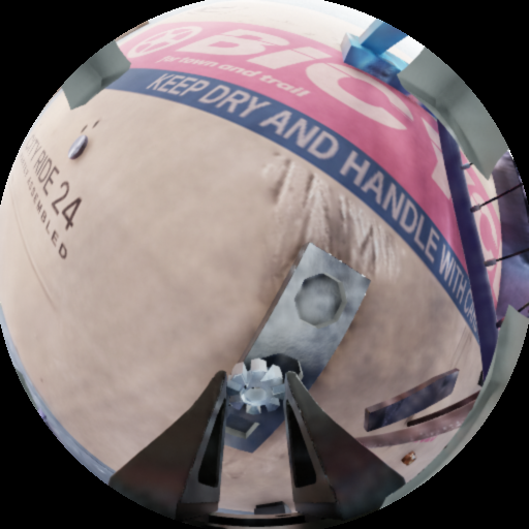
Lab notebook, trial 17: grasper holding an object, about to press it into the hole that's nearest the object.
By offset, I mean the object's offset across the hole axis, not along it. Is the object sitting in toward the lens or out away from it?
in

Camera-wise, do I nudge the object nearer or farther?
farther

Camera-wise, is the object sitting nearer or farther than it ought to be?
nearer

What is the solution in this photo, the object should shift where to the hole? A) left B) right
B

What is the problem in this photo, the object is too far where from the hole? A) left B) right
A
